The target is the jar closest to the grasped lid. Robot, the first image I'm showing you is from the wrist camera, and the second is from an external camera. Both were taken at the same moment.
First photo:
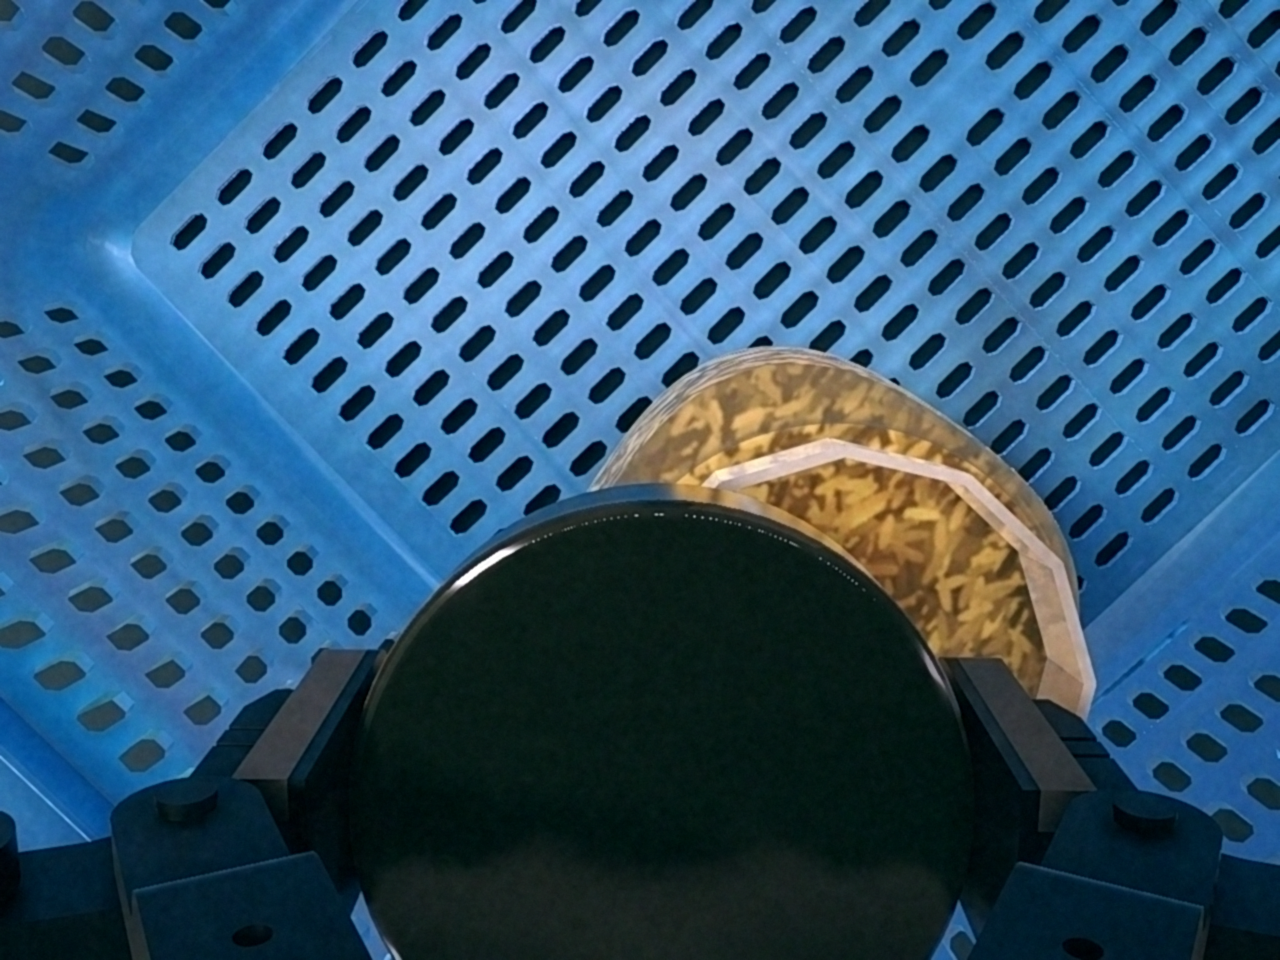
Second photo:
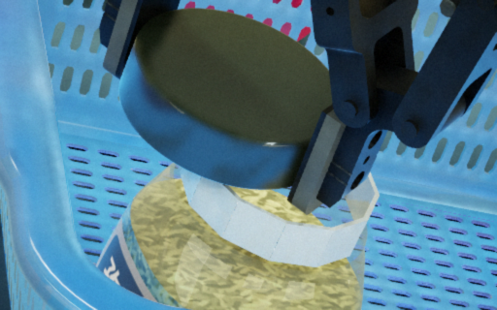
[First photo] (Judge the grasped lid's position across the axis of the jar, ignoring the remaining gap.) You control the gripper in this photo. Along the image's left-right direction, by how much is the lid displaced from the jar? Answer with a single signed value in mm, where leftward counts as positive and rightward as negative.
+23 mm
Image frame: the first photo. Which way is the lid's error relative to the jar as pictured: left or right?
Left
